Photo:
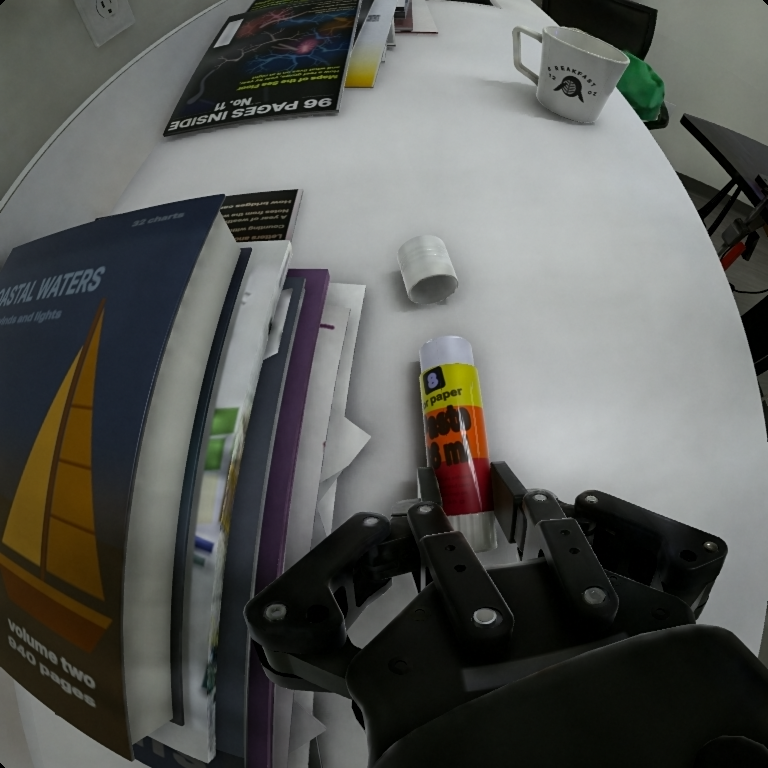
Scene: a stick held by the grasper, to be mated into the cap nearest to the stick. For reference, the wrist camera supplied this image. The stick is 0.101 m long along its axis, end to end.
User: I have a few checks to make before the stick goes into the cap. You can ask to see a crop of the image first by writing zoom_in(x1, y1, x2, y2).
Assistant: zoom_in(200, 190, 570, 560)
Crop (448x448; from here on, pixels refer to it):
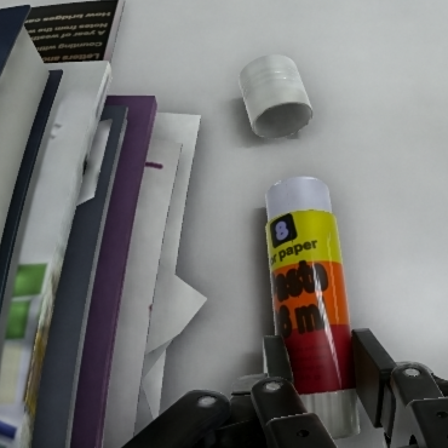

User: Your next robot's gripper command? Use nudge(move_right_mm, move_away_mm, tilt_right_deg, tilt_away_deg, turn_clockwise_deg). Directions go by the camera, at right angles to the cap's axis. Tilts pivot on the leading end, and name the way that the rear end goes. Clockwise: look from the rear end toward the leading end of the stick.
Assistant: nudge(3.1, 0.1, 8, 2, 0)
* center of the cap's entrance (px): [282, 121]
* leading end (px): [296, 188]
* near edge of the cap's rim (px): [278, 105]
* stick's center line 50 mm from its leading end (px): [310, 305]
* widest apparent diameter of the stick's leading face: 57 px
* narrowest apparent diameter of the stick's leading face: 24 px
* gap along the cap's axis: 34 mm
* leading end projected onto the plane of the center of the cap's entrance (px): [276, 123]
